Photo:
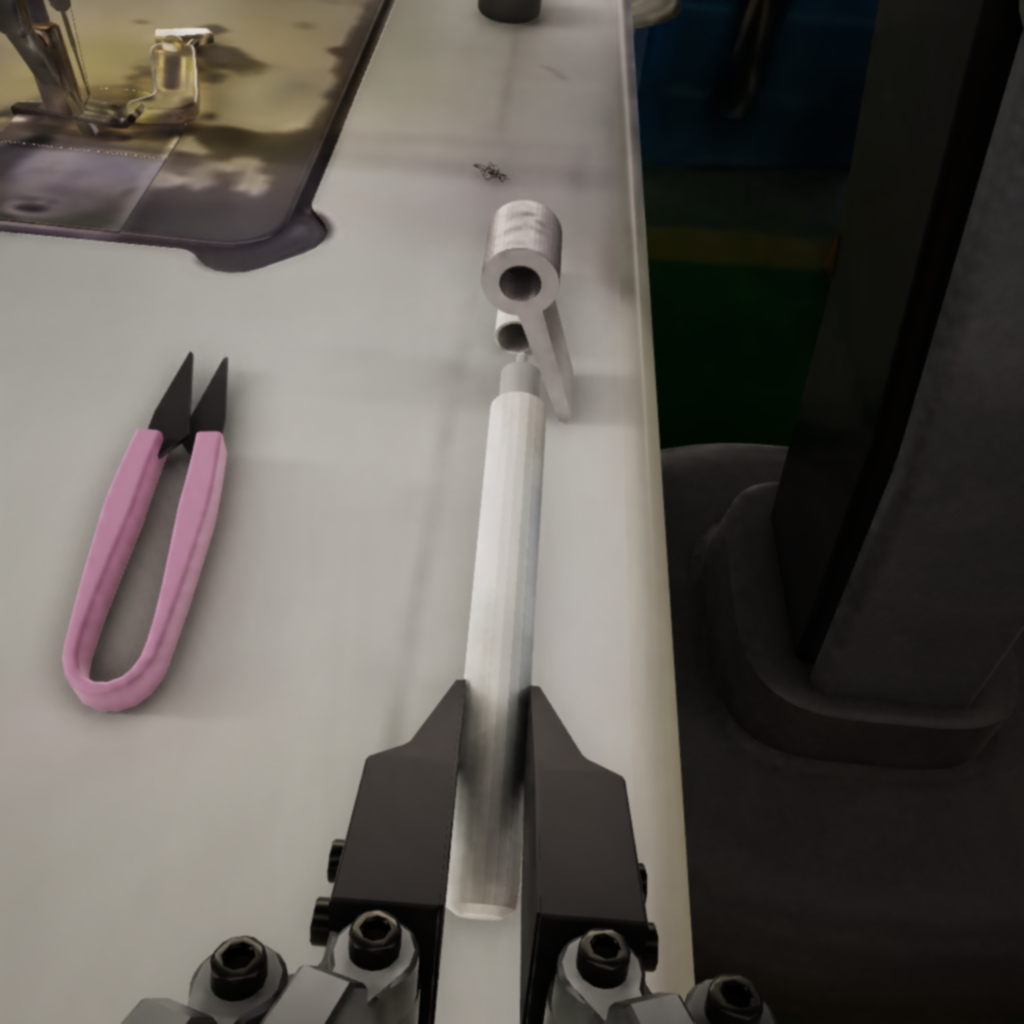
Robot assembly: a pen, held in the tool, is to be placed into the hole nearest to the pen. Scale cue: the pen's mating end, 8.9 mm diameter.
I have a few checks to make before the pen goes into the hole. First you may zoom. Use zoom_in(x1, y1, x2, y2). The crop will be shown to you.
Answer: zoom_in(380, 200, 660, 480)
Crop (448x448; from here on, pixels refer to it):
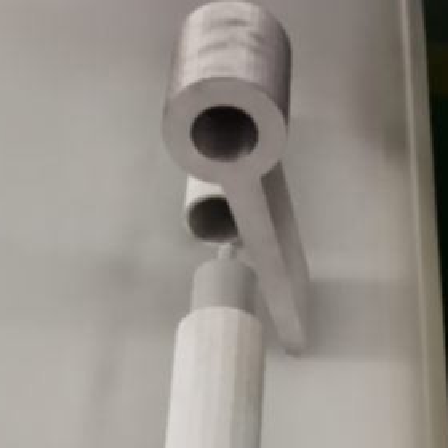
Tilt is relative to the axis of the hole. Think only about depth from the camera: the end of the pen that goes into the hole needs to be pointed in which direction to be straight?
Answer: Away from the camera
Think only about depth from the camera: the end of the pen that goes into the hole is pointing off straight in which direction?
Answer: Toward the camera
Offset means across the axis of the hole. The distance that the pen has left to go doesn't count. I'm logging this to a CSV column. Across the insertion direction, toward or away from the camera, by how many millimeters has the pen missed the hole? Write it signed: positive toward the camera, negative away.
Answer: -2.0
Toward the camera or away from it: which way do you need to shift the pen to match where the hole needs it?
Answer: Toward
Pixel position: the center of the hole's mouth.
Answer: (224, 134)
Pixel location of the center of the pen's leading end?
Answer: (228, 246)
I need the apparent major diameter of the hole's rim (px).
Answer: 67 px
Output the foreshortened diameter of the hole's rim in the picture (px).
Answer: 57 px
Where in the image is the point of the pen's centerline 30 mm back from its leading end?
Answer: (214, 420)
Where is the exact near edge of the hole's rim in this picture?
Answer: (226, 105)
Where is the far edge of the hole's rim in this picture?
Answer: (222, 162)
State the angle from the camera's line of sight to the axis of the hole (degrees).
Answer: 35 degrees
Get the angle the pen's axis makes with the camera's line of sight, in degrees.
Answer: 48 degrees
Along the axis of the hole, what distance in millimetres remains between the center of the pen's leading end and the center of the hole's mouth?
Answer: 23.6 mm
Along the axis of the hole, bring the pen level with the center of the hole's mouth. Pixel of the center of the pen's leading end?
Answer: (236, 146)
